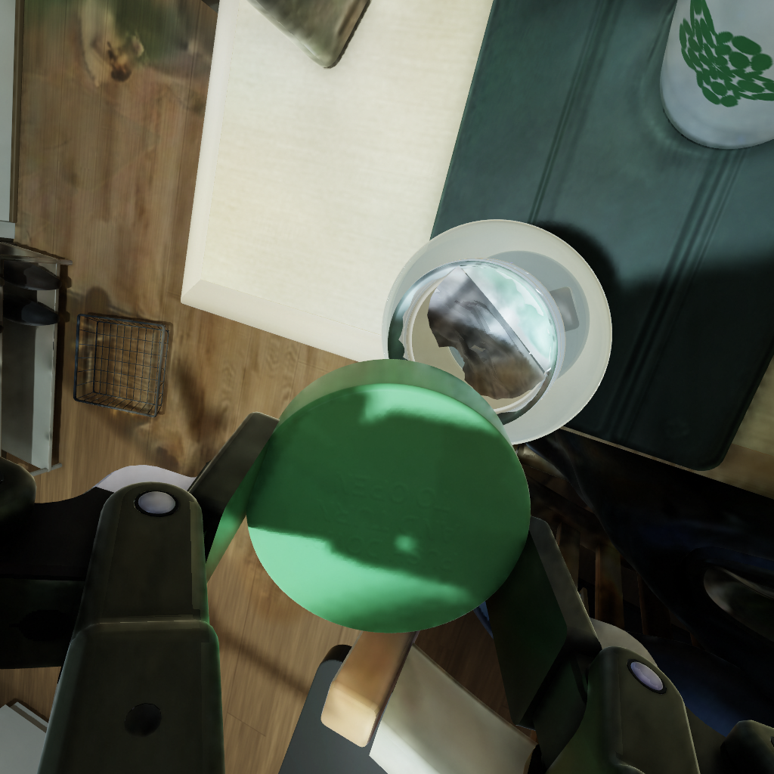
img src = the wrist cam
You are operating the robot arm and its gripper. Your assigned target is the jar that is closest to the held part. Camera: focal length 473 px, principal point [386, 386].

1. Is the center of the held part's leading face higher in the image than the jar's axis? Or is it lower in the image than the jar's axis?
Lower
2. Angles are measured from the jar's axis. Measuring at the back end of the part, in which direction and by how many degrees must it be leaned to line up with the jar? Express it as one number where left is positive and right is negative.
+18°
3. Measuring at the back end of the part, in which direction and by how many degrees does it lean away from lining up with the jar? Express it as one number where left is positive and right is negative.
-18°
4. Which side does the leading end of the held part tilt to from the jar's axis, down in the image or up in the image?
Up
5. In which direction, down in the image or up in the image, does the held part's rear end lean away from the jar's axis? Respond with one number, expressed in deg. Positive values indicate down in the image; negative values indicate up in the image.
7
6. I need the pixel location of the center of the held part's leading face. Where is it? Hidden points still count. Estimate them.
[388, 478]
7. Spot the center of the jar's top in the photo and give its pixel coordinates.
[467, 348]
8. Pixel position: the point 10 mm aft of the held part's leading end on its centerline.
[388, 500]
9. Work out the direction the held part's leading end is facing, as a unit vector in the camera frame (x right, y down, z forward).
[0.02, -0.30, 0.95]
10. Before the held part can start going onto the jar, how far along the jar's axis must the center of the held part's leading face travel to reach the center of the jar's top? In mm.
Can't tell exactly from nearly end-on: probably 25 to 40 mm. A side view would settle it.
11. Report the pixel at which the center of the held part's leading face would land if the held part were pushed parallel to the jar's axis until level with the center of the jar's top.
[422, 444]
